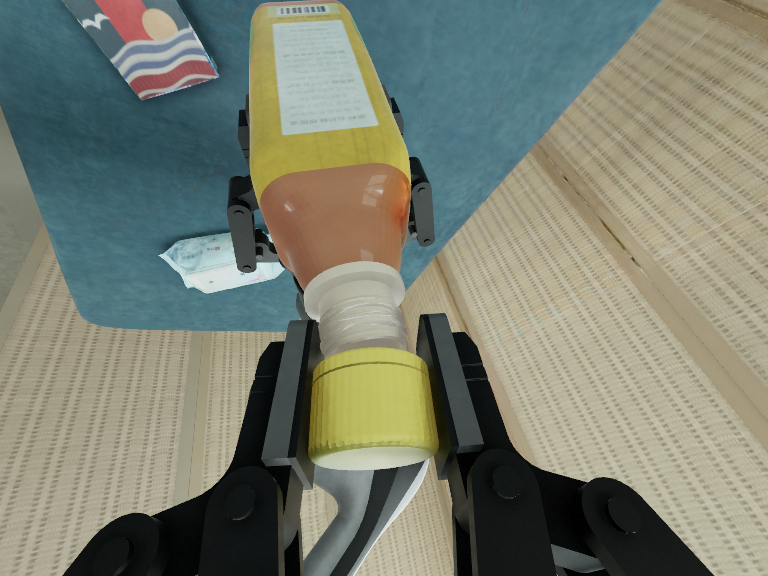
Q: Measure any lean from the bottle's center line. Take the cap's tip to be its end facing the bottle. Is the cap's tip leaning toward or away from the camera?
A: It's leaning away from the camera.
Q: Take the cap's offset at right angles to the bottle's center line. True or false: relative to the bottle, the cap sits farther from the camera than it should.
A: False
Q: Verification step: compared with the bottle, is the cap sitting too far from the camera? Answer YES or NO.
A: NO
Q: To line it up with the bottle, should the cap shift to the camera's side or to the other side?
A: the other side
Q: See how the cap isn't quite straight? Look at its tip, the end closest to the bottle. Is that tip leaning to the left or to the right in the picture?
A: Right
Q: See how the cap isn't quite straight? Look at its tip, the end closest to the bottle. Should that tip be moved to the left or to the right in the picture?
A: Left
